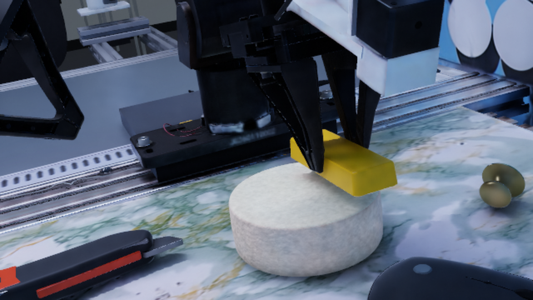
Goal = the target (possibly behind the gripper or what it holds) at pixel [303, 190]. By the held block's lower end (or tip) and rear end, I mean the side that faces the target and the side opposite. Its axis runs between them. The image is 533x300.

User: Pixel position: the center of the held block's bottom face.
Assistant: [339, 170]
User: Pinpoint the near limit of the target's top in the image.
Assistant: [304, 226]
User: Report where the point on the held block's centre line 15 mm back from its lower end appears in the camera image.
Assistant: [337, 148]
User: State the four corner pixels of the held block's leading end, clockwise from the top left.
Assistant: [289, 157], [327, 147], [400, 185], [355, 198]
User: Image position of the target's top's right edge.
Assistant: [378, 182]
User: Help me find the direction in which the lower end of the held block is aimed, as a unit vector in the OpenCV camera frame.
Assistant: [0.14, 0.94, 0.31]
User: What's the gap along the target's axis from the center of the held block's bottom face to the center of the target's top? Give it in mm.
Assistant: 14.6 mm
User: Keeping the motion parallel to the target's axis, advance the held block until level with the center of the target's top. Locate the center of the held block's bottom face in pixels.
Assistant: [341, 190]
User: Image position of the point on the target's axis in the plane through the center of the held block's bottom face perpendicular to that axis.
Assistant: [300, 170]
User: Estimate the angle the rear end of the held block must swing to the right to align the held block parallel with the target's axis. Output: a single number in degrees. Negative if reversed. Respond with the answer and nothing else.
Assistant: +1
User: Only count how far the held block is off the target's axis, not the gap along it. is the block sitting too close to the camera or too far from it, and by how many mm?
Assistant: too close to the camera, 6.2 mm
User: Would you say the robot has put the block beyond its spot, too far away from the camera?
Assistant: No
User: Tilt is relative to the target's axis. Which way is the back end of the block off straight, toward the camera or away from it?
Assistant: Away from the camera, by 3°.
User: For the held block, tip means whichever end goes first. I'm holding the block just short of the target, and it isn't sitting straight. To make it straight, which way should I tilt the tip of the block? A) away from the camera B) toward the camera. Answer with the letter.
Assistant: A
